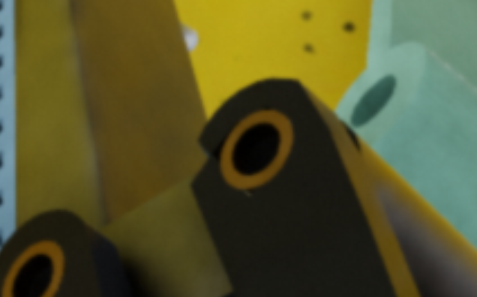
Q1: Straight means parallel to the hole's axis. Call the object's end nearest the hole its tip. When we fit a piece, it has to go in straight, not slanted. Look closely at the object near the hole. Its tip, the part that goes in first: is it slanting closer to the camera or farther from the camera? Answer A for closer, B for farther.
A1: B
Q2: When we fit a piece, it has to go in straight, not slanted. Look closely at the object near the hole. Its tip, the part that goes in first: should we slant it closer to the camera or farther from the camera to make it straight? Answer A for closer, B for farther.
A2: A
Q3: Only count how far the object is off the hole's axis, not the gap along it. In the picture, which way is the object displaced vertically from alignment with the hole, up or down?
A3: Down
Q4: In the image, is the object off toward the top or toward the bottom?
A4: Bottom
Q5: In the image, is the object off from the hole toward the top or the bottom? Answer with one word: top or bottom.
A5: bottom
